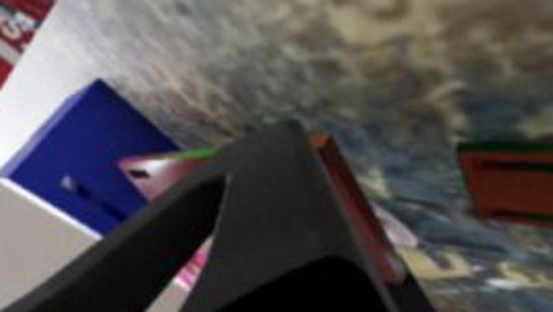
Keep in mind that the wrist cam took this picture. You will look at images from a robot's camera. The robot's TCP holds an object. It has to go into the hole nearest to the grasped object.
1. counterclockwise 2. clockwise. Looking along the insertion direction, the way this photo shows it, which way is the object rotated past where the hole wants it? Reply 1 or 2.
2
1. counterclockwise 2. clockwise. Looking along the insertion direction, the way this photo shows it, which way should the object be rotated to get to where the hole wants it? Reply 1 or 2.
1
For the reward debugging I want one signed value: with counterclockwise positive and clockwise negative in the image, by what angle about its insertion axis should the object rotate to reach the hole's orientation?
13°
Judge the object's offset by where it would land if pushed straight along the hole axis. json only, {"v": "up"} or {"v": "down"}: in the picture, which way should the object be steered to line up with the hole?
{"v": "down"}
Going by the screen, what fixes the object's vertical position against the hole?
Bring it lower
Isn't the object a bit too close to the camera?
No
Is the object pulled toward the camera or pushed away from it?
pushed
